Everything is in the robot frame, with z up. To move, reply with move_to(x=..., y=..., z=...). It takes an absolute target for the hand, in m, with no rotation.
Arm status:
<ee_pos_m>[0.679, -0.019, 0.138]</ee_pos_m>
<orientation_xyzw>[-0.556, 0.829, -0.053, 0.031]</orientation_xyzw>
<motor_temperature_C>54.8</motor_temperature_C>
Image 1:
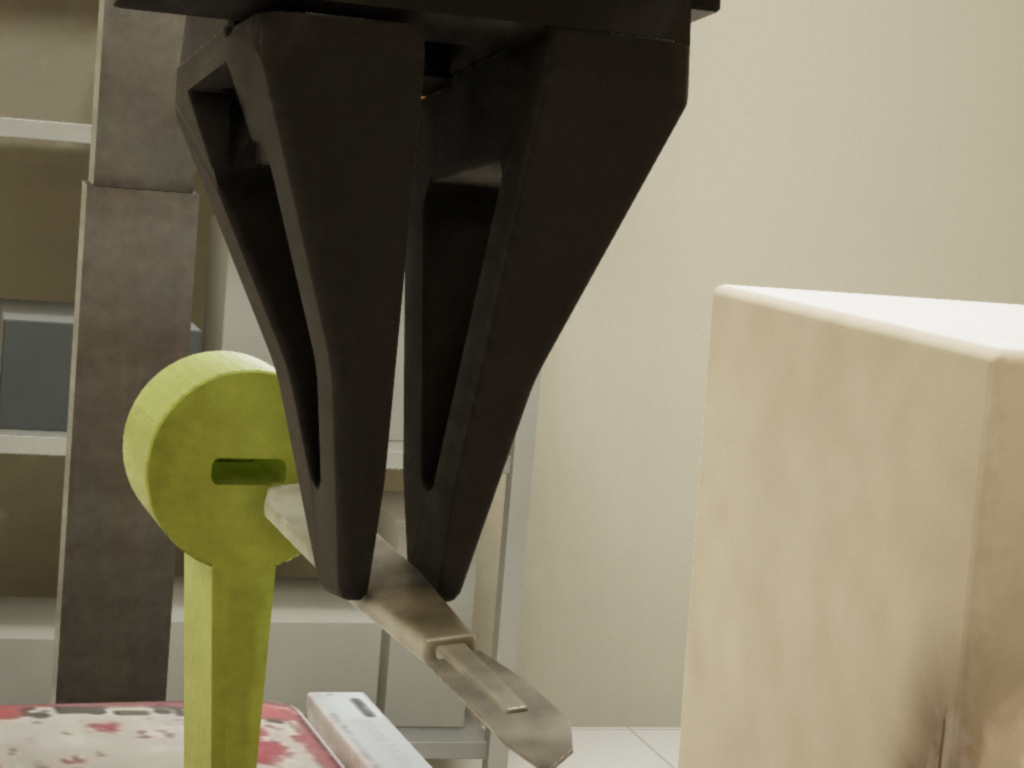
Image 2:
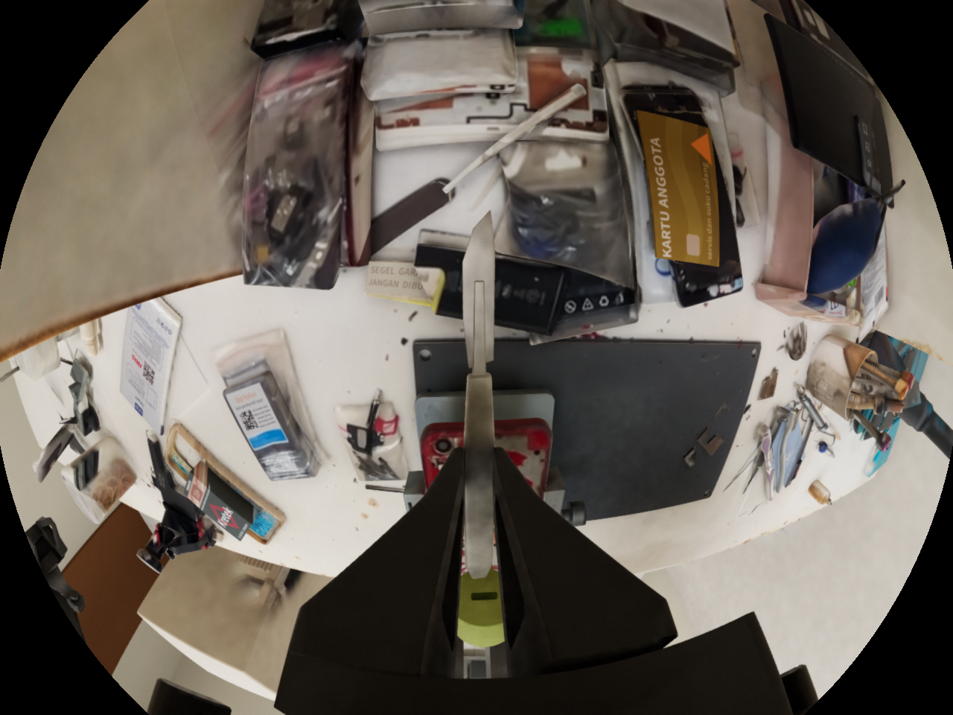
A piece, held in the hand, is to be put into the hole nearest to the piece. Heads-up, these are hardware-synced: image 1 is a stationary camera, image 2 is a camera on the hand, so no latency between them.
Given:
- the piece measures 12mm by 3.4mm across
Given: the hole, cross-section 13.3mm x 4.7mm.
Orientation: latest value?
[-0.556, 0.829, -0.053, 0.031]

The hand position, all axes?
[0.679, -0.019, 0.138]

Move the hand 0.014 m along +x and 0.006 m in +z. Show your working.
Now at [0.679, -0.019, 0.138]
Move by [0.014, 0.000, 0.006]
x: 0.679 + 0.014 = 0.693
y: -0.019 + 0.000 = -0.019
z: 0.138 + 0.006 = 0.144
So: move_to(x=0.693, y=-0.019, z=0.144)
